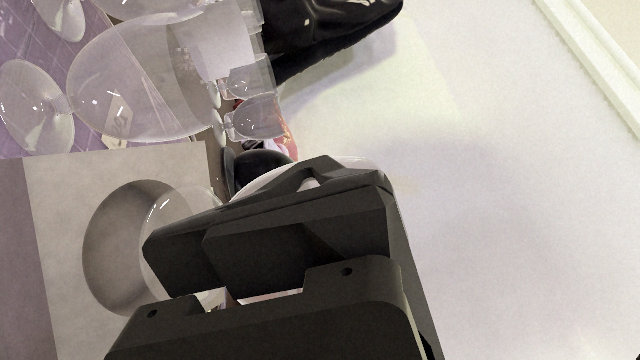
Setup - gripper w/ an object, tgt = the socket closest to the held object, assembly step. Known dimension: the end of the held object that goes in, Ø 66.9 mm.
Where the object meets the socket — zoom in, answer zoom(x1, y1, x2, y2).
zoom(10, 60, 310, 360)
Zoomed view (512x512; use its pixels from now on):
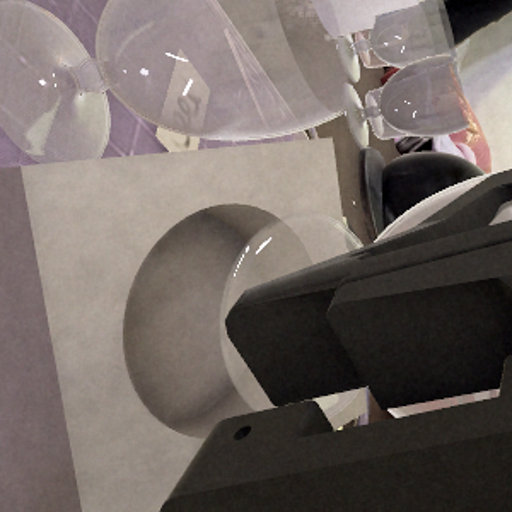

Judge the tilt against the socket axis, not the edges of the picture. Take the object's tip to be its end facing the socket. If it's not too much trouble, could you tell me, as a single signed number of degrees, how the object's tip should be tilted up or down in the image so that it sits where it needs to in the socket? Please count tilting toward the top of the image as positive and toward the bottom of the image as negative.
+3°

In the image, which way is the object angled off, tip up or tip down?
Tip down

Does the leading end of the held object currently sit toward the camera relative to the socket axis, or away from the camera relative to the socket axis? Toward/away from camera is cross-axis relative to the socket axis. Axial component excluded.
away

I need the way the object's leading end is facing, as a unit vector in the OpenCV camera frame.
[-0.86, 0.09, 0.50]

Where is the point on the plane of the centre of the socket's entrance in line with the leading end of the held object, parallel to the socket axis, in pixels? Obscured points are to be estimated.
x=295, y=316

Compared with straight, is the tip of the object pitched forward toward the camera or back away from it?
The tip is pitched back away from the camera.

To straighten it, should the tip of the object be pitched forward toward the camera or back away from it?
The tip should be pitched forward toward the camera.

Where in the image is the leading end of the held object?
x=309, y=317

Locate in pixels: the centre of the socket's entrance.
x=235, y=318

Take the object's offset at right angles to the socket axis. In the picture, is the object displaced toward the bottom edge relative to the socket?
No

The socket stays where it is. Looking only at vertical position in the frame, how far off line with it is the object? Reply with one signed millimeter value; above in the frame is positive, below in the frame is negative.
+2.0 mm
